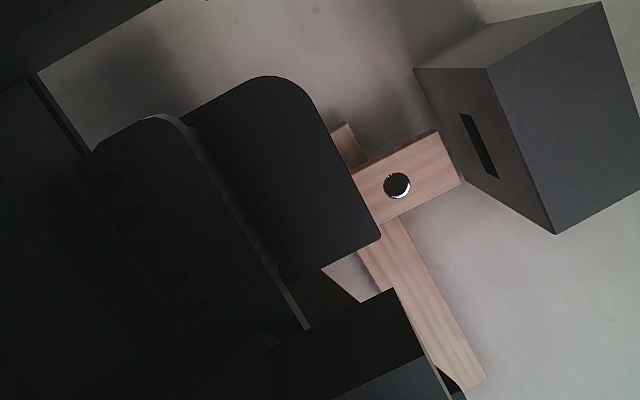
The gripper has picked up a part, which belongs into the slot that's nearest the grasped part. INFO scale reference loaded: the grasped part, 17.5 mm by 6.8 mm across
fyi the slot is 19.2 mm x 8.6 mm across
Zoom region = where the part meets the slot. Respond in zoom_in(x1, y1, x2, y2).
zoom_in(340, 50, 530, 240)
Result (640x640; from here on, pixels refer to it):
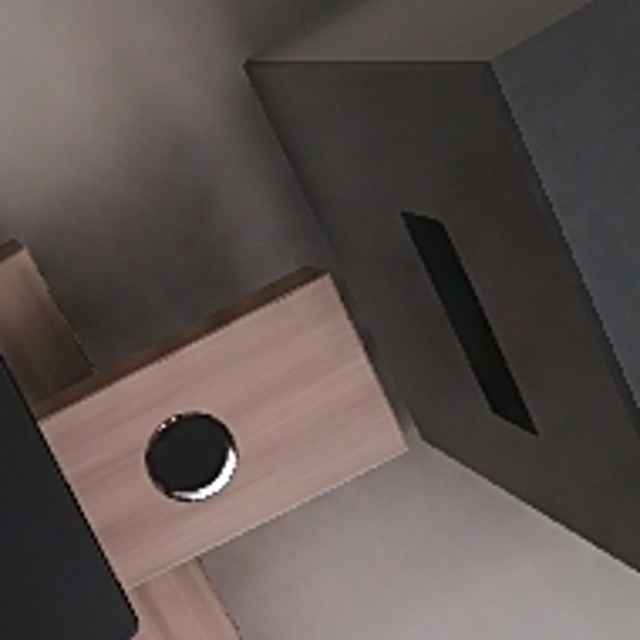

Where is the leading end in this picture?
(360, 355)

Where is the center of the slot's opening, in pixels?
(469, 323)

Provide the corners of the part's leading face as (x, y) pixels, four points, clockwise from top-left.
(309, 262), (330, 269), (412, 450), (388, 434)

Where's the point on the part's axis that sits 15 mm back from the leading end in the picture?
(205, 434)

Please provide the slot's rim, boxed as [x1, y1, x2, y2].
[398, 210, 541, 438]

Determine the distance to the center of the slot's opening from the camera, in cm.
12.7 cm

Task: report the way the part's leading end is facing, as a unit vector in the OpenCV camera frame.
[0.89, -0.45, -0.10]

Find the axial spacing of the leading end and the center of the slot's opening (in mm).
5.6

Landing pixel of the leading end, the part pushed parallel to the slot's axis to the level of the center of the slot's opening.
(418, 322)

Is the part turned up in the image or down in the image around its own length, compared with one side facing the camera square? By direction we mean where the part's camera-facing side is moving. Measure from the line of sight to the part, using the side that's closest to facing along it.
down

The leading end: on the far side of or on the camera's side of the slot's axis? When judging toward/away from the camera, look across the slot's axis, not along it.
far side

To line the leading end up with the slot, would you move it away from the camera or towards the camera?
towards

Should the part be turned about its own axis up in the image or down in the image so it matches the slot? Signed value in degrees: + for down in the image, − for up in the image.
4

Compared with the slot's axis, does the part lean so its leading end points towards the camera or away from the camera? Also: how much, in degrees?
2° towards
